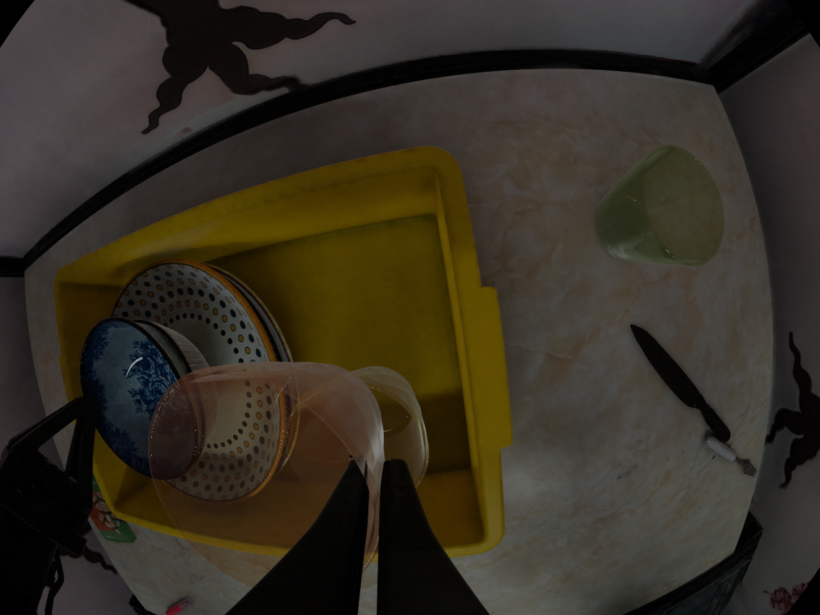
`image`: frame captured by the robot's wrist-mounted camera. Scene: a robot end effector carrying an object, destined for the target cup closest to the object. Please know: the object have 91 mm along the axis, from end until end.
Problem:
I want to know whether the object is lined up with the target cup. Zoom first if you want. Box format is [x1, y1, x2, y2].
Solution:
[140, 280, 470, 610]
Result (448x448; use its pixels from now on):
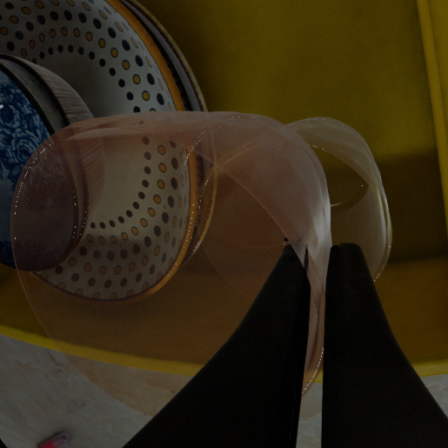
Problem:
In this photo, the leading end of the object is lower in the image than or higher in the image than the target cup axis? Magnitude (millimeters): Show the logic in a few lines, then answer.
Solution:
Leading end at (251, 188), target cup at (289, 233)
Gap along the axis ≈ 2.4 mm
Pushed straight in, it lands at (253, 186)
Its miss has a component of 44.7 px up in the image
Scale that way ≈ 2.19 px/mm
Offset = 44.7 / 2.19 = 20.4 mm
Answer: higher, 20.4 mm
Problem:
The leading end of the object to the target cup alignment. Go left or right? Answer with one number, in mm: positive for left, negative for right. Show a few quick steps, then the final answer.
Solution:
Leading end at (251, 188), target cup at (289, 233)
Gap along the axis ≈ 2.4 mm
Pushed straight in, it lands at (253, 186)
Its miss has a component of 33.3 px left
Scale that way ≈ 2.36 px/mm
Offset = 33.3 / 2.36 = 14.1 mm
Answer: -14.1
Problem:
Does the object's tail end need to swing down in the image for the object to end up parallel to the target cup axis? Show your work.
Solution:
Leading end at (251, 188)
50 mm back along its center line: (205, 235)
If it were straight, that would be at (204, 244)
The difference has a component of 8.9 px up in the image
At about 2.89 px/mm, that's 8.9 / 2.89 = 3.1 mm
Its tail end leans asin(3.1 / 50) = 4° that way, so its leading end points down in the image
Answer: yes
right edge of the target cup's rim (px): (387, 237)
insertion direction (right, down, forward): [0.06, -0.04, 1.00]
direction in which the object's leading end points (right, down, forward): [0.04, 0.02, 1.00]
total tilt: 4°
